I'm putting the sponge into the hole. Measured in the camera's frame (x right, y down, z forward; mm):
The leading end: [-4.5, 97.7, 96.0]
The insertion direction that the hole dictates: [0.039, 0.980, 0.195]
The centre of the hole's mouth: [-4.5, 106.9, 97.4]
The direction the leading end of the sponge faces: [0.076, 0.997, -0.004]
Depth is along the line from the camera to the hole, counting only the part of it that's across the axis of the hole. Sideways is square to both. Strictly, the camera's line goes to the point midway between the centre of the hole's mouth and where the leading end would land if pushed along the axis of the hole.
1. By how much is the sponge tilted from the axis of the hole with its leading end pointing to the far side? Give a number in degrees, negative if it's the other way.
-12
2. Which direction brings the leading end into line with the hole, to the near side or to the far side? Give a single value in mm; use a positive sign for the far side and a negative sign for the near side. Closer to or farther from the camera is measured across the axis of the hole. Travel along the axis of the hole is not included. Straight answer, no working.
-0.3
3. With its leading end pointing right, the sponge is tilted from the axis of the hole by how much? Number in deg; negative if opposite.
1
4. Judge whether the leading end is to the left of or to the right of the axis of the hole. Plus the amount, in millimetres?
0.4 mm right
